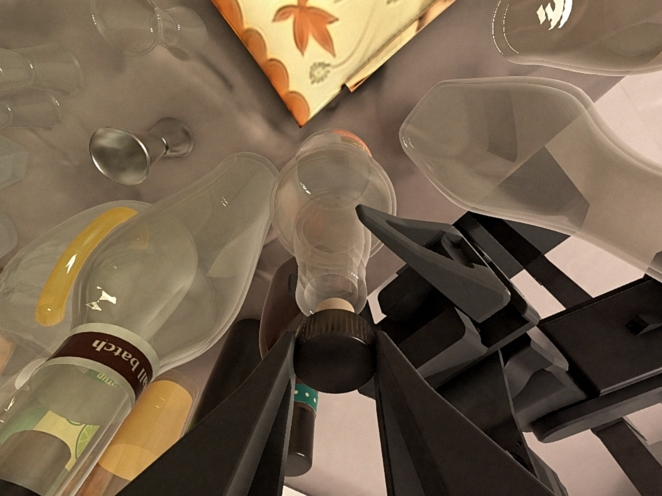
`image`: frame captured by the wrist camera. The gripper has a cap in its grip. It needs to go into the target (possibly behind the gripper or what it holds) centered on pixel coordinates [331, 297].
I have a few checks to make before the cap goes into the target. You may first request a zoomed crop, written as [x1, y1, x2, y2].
[240, 240, 390, 390]
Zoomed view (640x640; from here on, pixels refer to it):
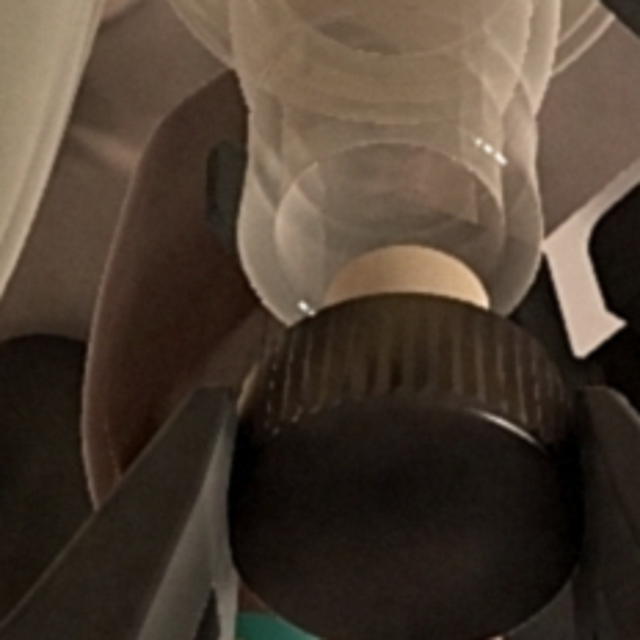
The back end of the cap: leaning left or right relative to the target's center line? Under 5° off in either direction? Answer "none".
none
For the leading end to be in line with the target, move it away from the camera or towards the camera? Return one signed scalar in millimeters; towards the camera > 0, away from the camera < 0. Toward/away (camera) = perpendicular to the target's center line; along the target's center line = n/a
+1.8
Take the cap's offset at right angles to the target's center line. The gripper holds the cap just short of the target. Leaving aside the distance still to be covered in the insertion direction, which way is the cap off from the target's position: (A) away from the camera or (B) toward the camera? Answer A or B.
A
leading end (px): [405, 305]
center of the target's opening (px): [390, 245]
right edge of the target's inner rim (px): [507, 246]
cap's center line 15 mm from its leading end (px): [405, 421]
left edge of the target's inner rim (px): [272, 244]
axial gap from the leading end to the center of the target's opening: 6.9 mm
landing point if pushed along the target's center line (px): [405, 259]
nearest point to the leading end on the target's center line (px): [389, 290]
